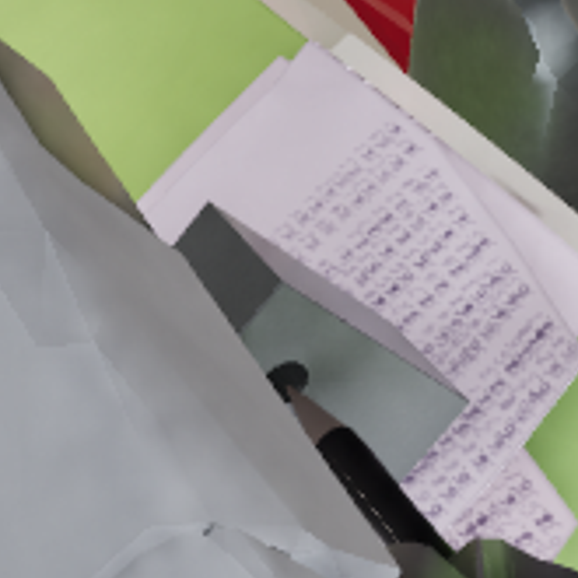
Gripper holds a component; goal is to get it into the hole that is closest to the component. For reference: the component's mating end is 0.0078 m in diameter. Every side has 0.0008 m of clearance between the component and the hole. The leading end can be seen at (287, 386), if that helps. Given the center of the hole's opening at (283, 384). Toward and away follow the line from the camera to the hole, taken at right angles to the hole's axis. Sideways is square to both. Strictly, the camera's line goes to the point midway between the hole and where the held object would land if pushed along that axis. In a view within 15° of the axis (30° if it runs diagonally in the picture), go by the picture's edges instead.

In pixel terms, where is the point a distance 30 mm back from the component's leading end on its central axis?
(380, 500)

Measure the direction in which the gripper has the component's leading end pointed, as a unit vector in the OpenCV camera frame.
[-0.54, -0.65, 0.54]

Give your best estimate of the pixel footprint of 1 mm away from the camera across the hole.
4.0

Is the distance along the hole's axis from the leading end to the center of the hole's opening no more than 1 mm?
Yes

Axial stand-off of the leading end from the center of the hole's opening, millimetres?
0.7 mm

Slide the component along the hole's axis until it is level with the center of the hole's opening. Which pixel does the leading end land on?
(286, 384)
